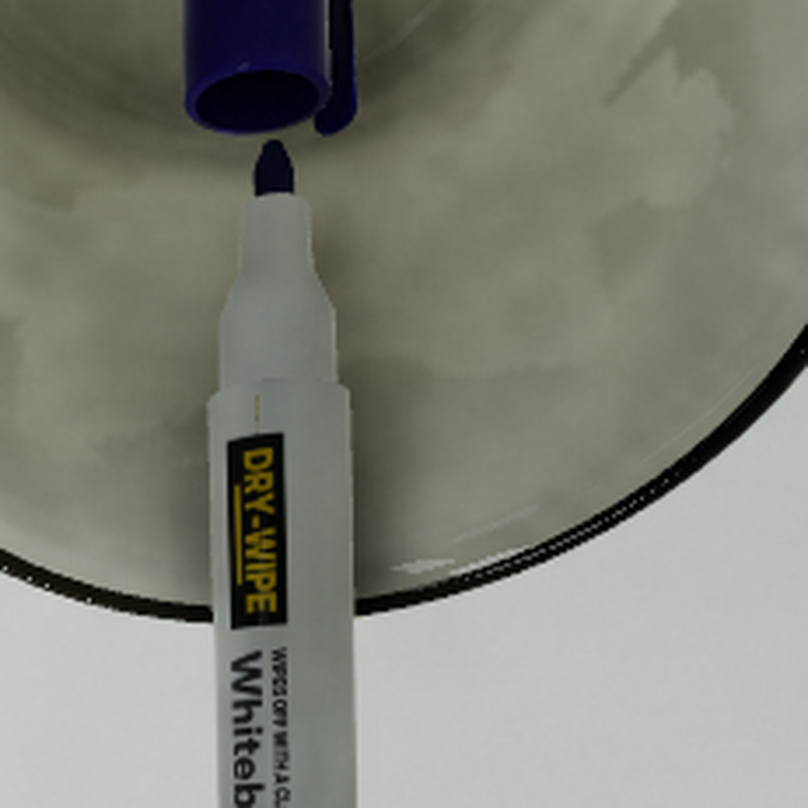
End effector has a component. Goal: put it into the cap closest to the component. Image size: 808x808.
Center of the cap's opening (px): (256, 101)
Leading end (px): (272, 139)
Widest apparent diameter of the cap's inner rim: 124 px
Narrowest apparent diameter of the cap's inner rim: 59 px
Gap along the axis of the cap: 0.003 m
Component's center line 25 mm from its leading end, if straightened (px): (278, 367)
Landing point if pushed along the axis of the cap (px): (272, 110)
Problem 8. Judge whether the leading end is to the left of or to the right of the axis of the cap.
Right
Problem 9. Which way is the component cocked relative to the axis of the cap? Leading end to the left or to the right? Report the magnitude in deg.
0.2 degrees right
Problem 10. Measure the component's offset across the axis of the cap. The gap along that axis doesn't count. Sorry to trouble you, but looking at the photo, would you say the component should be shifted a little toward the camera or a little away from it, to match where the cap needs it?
toward
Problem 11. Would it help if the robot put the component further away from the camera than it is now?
No
